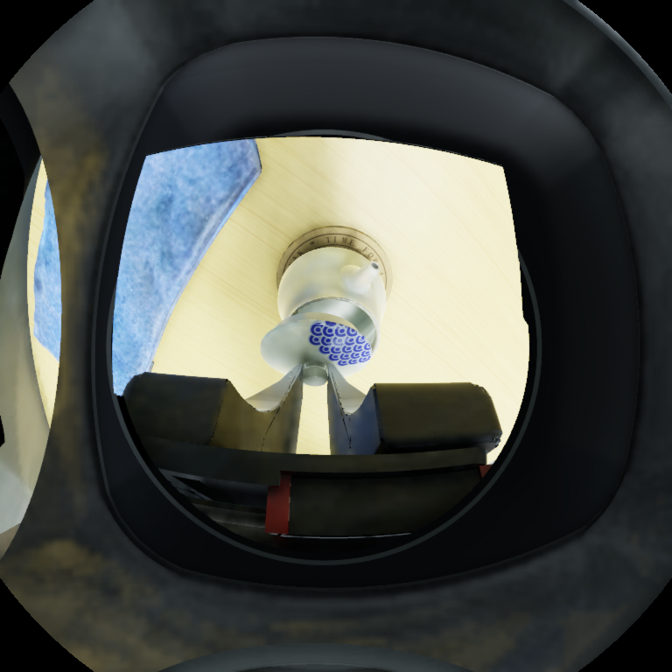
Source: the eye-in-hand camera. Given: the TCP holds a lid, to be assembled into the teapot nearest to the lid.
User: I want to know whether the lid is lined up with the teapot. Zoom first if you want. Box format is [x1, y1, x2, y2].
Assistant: [170, 190, 400, 420]
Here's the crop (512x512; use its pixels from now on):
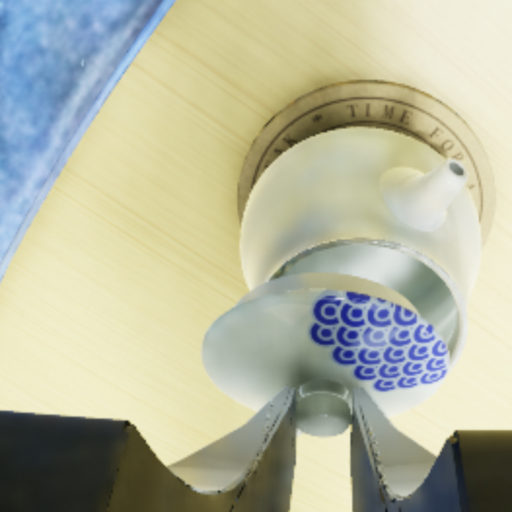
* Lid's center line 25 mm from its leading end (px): [322, 416]
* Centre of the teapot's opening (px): [360, 334]
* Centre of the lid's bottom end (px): [326, 331]
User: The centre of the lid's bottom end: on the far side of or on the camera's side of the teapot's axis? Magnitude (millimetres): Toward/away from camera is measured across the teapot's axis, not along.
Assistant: Camera's side, 9.3 mm
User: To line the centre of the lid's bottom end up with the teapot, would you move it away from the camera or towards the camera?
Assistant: Away
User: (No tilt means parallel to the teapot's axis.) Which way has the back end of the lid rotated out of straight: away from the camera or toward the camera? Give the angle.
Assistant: Away from the camera, 18.4°
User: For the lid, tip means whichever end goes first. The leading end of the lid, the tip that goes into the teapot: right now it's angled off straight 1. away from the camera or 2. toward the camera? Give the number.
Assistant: 2
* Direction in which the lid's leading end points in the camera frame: [0.00, -0.82, 0.58]
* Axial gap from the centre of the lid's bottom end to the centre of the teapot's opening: 11.8 mm
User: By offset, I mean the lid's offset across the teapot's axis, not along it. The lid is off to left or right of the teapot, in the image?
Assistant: Left
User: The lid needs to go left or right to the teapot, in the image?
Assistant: Right
